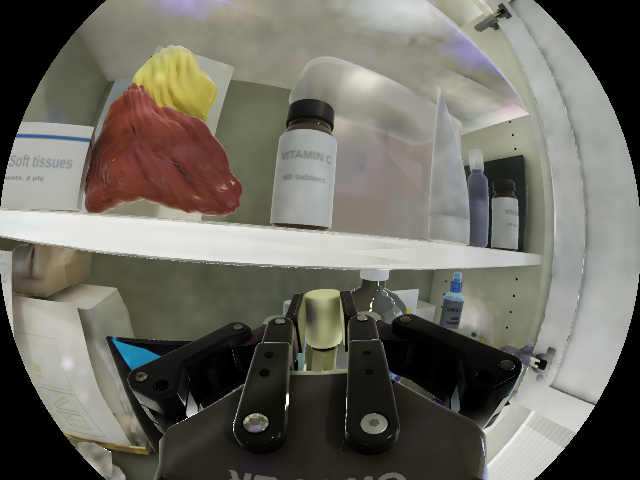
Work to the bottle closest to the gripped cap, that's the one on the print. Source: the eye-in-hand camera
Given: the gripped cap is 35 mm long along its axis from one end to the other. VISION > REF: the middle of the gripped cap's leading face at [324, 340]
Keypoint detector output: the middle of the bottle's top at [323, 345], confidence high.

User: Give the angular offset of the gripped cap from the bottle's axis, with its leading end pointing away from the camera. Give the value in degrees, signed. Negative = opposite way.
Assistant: 2
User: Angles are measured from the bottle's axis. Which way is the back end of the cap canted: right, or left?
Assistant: It's canted left.
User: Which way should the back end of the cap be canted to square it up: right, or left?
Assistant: It should be canted right.
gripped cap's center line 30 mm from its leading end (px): [322, 300]
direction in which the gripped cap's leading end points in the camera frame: [0.04, 1.00, 0.04]
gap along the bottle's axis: 3 mm
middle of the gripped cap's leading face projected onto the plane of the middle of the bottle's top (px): [323, 344]
